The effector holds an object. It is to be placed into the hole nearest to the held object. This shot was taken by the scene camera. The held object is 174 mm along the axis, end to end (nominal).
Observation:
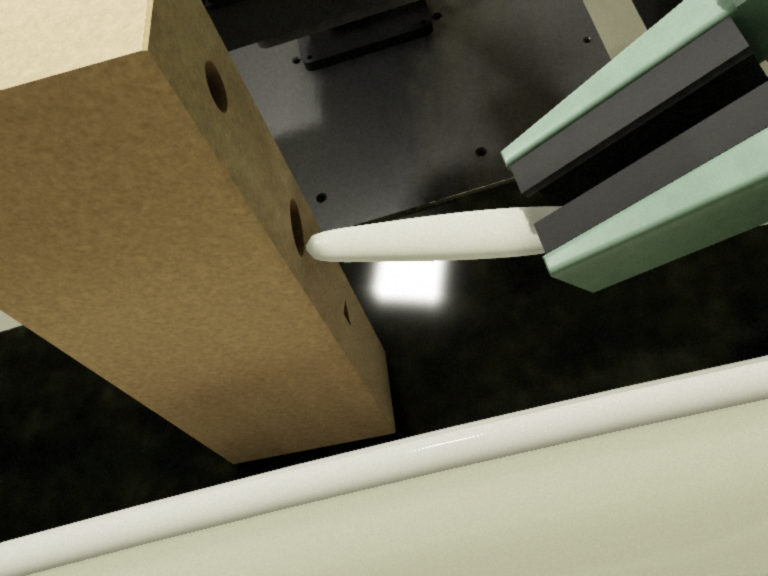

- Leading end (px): (306, 247)
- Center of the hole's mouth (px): (297, 226)
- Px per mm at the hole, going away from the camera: 1.1
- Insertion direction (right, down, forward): [-0.97, 0.21, 0.13]
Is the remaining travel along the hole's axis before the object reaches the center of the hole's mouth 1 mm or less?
Yes
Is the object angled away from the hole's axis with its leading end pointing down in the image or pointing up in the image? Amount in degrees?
Up, 9.0°
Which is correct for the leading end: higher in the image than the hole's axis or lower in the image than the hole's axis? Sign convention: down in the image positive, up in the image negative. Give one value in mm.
4.9
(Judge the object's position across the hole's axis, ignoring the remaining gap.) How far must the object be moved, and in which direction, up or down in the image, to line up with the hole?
4.9 mm up
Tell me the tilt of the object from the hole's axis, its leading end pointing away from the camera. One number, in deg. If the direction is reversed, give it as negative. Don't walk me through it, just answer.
-16.9
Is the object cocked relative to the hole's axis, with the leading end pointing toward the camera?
Yes
